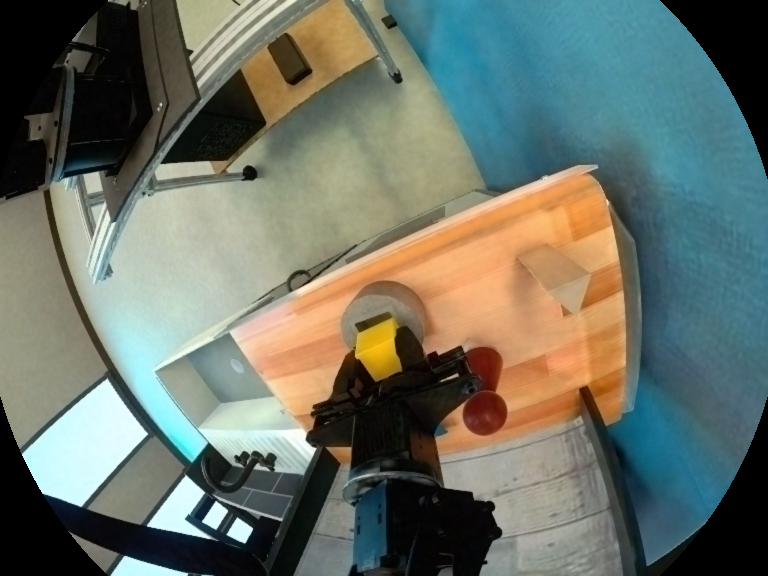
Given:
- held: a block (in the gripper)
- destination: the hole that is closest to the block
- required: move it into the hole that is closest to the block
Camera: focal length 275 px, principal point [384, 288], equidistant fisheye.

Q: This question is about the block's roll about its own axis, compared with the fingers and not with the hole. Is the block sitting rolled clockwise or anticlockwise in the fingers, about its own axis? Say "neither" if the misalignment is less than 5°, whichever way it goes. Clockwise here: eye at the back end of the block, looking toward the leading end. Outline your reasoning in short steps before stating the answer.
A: Across its leading end, its midline runs from [366, 348] to [402, 332]
Square in the fingers, that would run from [367, 348] to [402, 332]
So it's rolled about 0°
Answer: neither

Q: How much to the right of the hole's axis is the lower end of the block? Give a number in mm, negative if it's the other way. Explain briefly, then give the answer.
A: Leading end at [384, 340], hole at [380, 334]
Gap along the axis ≈ 5.0 mm
Pushed straight in, it lands at [385, 336]
Its miss has a component of 6.0 px to the right
Scale that way ≈ 1.33 px/mm
Offset = 6.0 / 1.33 = 4.5 mm
Answer: 4.5

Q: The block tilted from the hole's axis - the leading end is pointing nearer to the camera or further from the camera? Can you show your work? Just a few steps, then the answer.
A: Leading end at [384, 340]
20 mm back along its center line: [384, 355]
If it were straight, that would be at [378, 356]
The difference has a component of 2.2 px nearer to the camera
At about 1.15 px/mm, that's 2.2 / 1.15 = 1.9 mm
Its back end leans asin(1.9 / 20) = 5° that way, so its leading end points further from the camera
Answer: further

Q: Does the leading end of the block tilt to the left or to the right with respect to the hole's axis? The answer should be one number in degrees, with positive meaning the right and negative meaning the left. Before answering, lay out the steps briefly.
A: Leading end at [384, 340]
20 mm back along its center line: [384, 355]
If it were straight, that would be at [378, 356]
The difference has a component of 6.2 px to the right
At about 1.48 px/mm, that's 6.2 / 1.48 = 4.2 mm
Its back end leans asin(4.2 / 20) = 12° that way, so its leading end points to the left
Answer: -12

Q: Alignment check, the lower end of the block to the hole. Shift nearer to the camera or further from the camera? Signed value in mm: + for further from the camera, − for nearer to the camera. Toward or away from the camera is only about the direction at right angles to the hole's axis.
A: -0.2

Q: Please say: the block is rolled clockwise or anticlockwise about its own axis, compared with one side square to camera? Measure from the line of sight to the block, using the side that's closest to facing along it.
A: anticlockwise

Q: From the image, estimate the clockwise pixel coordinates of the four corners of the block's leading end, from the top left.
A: [357, 333], [393, 316], [410, 347], [376, 362]

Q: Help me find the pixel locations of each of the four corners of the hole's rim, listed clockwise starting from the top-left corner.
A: [354, 323], [389, 311], [406, 344], [372, 354]

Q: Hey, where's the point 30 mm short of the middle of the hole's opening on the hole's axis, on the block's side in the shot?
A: [370, 357]

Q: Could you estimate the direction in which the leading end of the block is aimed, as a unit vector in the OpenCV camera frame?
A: [-0.01, -0.36, 0.93]

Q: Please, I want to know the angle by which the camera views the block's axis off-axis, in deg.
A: 32°
